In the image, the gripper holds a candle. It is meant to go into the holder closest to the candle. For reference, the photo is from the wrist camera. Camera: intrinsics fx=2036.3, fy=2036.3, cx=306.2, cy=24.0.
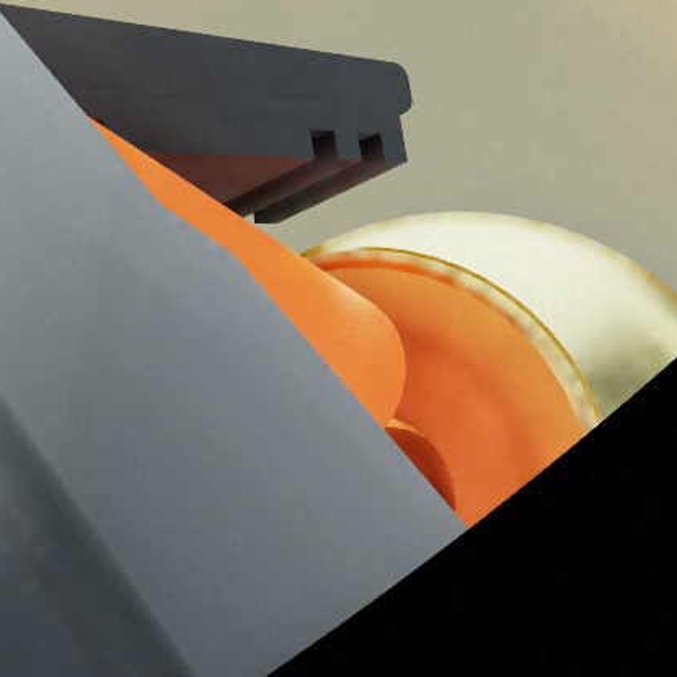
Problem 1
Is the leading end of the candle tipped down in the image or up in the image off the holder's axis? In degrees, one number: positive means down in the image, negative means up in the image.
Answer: 7

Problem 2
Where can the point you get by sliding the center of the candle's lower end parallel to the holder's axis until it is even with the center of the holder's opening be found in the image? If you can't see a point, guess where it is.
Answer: [338, 382]

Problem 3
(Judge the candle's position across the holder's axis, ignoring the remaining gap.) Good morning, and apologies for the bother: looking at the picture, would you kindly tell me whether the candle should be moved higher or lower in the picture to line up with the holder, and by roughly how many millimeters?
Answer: Lower, by 8 mm

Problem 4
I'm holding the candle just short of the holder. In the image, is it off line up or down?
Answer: up

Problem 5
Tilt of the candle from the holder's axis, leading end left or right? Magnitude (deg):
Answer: 16° right

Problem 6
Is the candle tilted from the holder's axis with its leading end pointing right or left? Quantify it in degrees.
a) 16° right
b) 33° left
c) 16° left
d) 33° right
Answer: a

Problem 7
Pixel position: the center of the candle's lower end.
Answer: [333, 379]

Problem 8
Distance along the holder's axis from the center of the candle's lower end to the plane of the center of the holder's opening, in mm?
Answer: Hard to tell from nearly end-on: about 0 to 9 mm. A side view would help.

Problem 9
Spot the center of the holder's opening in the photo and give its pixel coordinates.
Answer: [357, 499]

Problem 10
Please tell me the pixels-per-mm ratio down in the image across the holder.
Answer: 15.0

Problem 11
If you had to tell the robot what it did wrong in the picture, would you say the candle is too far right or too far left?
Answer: I'd say it's too far left.

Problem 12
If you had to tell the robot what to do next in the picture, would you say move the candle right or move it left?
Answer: I'd say move it right.

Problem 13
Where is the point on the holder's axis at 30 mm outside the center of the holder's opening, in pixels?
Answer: [276, 466]

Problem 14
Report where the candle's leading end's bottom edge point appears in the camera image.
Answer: [329, 464]
